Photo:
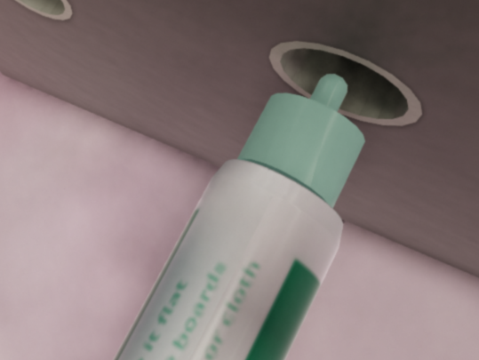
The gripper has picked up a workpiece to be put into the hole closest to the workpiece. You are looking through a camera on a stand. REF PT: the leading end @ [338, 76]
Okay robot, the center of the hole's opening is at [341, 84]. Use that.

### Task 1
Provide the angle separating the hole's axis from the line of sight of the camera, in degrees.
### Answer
66°

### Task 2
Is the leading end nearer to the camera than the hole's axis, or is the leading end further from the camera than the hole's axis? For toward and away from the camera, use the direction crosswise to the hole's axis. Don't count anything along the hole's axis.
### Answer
nearer

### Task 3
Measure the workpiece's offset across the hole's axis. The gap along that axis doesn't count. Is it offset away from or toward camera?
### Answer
Toward

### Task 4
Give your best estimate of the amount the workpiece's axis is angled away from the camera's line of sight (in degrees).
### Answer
65°

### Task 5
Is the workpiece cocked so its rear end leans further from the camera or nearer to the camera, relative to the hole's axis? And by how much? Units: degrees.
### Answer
0°

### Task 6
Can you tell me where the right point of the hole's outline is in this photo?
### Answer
[406, 112]

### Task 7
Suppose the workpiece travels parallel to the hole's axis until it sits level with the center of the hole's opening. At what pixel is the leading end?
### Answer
[339, 73]

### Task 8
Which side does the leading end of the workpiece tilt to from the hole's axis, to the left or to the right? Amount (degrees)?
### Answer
right, 1°

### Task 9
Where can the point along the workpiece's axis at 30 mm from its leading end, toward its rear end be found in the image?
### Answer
[239, 269]
